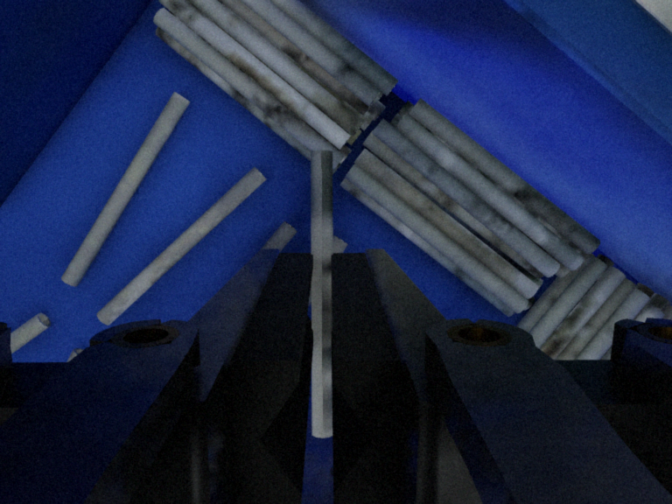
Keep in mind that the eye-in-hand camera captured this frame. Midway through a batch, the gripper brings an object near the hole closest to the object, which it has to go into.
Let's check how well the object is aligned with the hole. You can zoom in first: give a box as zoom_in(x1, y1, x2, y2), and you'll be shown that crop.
zoom_in(200, 294, 410, 504)
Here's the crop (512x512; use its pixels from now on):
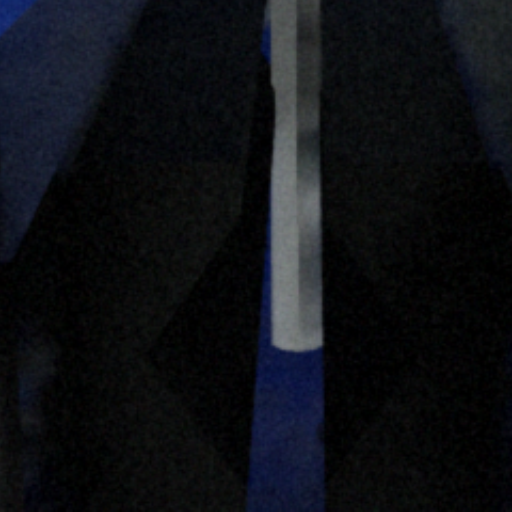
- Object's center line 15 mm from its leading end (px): (297, 176)
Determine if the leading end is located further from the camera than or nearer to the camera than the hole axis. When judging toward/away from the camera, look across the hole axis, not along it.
Further
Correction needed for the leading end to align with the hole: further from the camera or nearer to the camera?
Nearer
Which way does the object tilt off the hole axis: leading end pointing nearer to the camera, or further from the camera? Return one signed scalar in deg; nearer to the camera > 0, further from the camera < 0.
3.5
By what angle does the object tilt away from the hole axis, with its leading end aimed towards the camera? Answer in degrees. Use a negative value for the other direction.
3.5
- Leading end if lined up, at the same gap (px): (354, 360)
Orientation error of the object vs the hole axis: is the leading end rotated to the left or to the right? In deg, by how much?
Left, 1.5 deg
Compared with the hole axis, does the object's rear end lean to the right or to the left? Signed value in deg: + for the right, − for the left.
1.5
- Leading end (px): (298, 341)
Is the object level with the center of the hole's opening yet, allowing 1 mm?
No
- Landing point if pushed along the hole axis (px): (301, 409)
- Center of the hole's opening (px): (356, 430)
